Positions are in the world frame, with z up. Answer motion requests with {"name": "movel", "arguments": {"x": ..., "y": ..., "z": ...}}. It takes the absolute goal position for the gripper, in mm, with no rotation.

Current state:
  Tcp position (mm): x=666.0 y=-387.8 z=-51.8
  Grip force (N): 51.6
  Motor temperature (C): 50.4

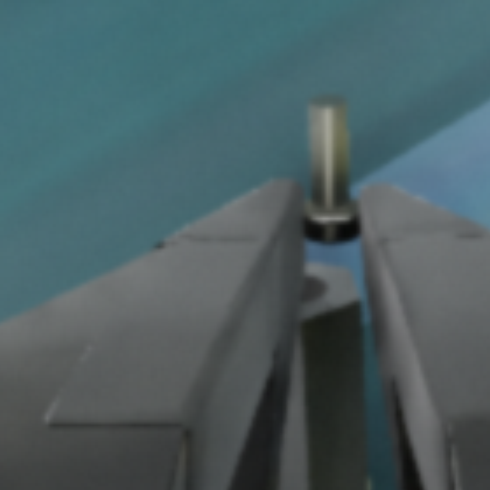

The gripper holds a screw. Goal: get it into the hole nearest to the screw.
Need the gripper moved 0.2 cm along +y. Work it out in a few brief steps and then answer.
Now at x=666.0 y=-387.8 z=-51.8
Move by x=0.0 y=2.0 z=0.0
x: 666.0 + 0.0 = 666.0
y: -387.8 + 2.0 = -385.8
z: -51.8 + 0.0 = -51.8
So: {"name": "movel", "arguments": {"x": 666.0, "y": -385.8, "z": -51.8}}
